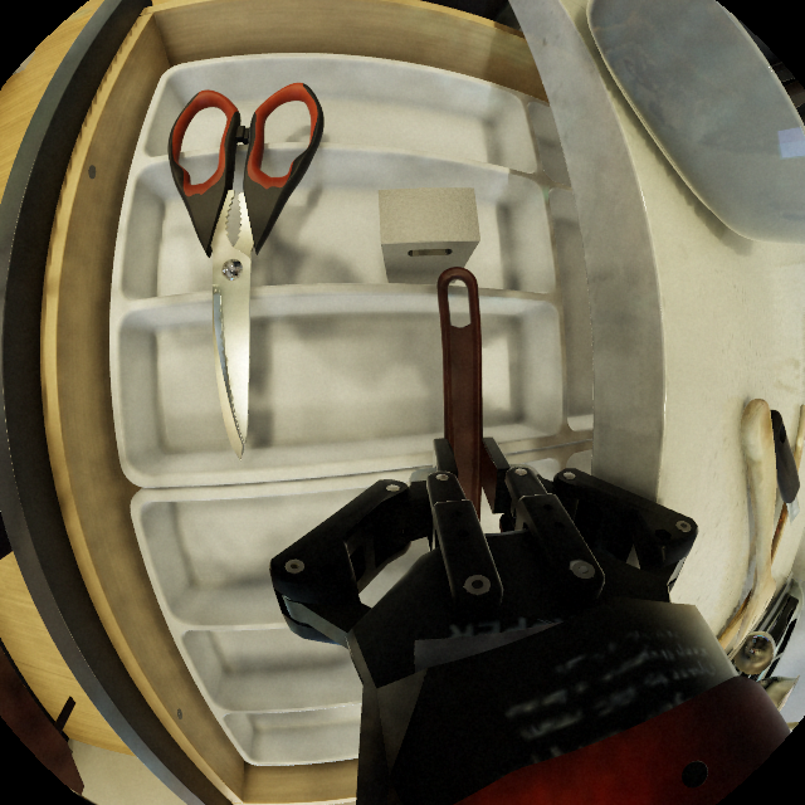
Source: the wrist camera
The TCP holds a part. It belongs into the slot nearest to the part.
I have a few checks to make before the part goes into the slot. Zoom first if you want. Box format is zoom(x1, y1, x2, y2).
zoom(350, 230, 560, 440)
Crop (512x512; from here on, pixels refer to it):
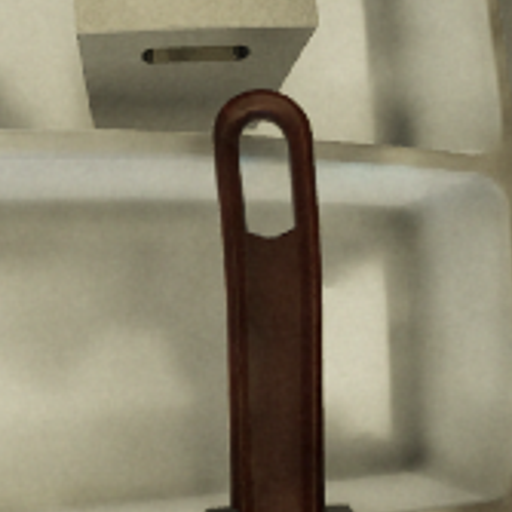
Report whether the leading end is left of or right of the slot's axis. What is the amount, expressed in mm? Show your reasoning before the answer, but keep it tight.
Leading end at [258, 90], slot at [196, 54]
Gap along the axis ≈ 7.9 mm
Pushed straight in, it lands at [255, 53]
Its miss has a component of 58.9 px right
Scale that way ≈ 5.03 px/mm
Offset = 58.9 / 5.03 = 11.7 mm
Answer: 11.7 mm right
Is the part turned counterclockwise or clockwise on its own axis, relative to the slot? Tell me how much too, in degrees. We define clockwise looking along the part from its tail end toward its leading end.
8 degrees counterclockwise
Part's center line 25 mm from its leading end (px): [266, 212]
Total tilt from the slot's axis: 1 degree
